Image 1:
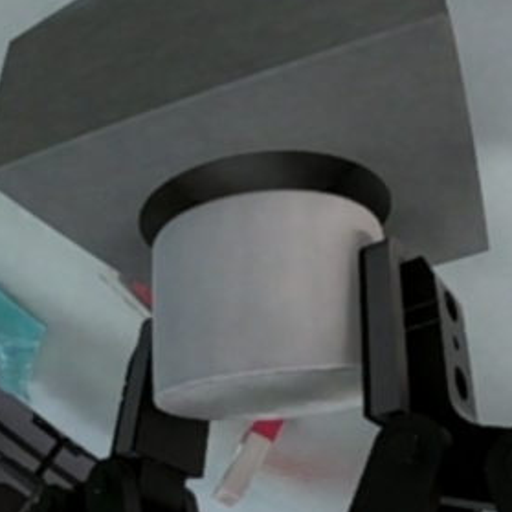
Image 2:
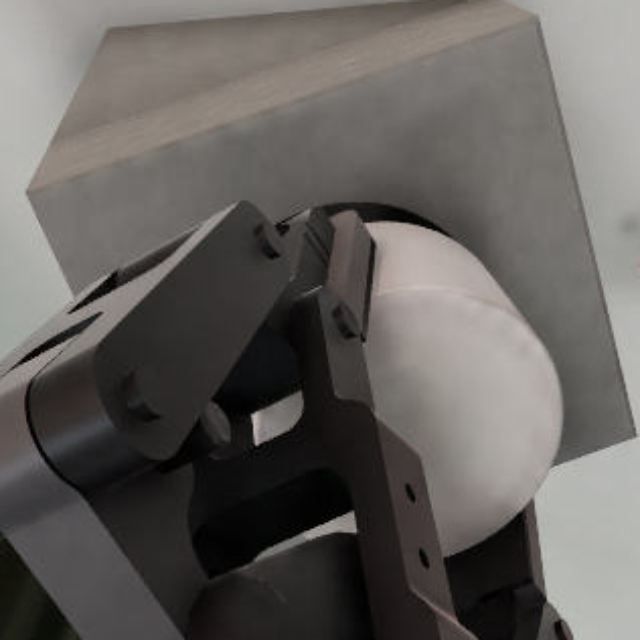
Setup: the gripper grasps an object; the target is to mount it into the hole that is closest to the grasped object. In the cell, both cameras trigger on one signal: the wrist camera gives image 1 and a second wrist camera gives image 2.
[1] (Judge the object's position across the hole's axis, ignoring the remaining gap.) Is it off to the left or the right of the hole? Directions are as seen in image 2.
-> right
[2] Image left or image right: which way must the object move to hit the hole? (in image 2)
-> Image left
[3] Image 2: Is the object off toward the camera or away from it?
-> away
